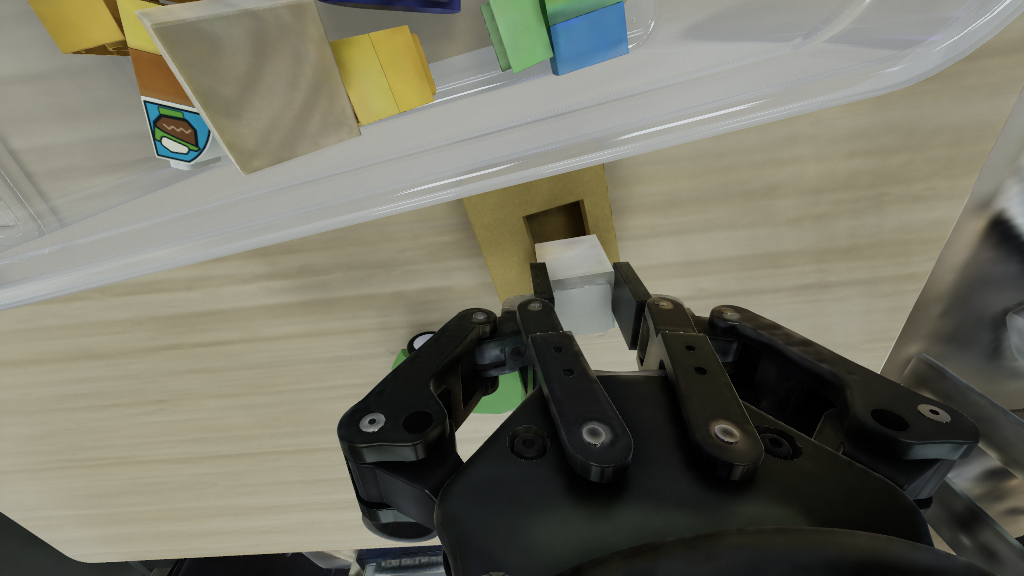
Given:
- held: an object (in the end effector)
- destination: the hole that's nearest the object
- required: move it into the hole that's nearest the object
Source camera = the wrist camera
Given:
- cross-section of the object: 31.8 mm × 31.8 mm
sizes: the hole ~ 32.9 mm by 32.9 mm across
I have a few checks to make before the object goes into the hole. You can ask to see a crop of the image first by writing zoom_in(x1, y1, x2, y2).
zoom_in(440, 160, 640, 360)
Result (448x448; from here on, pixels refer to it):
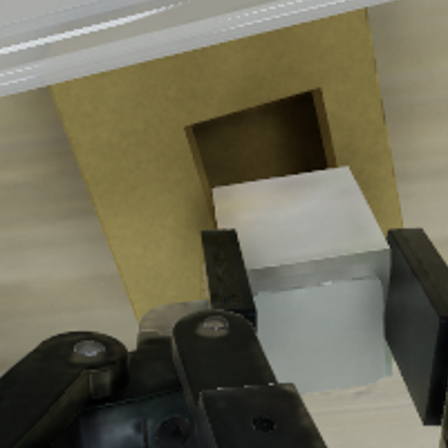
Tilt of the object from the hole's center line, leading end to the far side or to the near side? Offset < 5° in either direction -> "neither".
neither
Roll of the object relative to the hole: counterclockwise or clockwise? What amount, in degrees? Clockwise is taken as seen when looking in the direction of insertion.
7° clockwise
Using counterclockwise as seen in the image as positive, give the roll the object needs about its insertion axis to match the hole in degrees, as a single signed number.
7
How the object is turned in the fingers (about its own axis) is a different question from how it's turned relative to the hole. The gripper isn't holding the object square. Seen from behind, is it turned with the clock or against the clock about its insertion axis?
It's turned against the clock.
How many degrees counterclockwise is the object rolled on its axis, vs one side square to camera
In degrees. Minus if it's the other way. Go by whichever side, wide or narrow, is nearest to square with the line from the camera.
-9
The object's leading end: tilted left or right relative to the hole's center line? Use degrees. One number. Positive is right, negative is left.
-1
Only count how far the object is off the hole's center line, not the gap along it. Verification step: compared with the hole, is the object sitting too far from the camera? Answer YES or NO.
YES
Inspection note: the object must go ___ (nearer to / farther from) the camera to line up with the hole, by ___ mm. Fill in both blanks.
Nearer to, 14 mm
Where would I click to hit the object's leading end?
(285, 235)
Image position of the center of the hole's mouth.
(267, 170)
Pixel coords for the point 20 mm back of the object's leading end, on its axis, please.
(298, 279)
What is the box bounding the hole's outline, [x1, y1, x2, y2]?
[183, 87, 346, 245]
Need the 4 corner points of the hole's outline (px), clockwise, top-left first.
(183, 126), (321, 87), (346, 211), (219, 245)
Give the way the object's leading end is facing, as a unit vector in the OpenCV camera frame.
[-0.02, -0.53, 0.84]
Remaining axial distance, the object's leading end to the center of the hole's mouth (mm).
9 mm
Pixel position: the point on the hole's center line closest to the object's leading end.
(271, 184)
